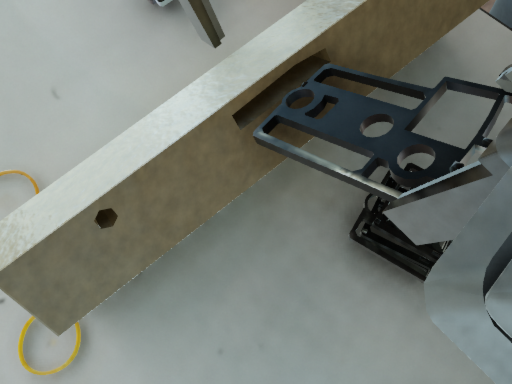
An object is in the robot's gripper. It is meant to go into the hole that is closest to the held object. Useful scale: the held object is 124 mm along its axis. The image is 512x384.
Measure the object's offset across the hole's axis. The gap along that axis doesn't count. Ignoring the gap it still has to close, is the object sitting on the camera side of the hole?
Yes

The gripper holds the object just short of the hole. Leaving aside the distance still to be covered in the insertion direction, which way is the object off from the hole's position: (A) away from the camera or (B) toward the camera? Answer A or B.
B

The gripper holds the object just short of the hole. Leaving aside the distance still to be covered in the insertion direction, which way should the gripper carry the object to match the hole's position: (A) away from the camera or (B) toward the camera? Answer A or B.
A

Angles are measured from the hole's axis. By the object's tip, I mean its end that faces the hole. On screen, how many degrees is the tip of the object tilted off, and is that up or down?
5°, down

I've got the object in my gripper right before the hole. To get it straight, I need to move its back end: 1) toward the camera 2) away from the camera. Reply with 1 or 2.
1

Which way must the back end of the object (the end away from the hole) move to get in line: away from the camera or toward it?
Toward it

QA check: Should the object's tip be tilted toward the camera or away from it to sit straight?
The tip should be tilted 12° away from the camera.

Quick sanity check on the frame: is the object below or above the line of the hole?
Below
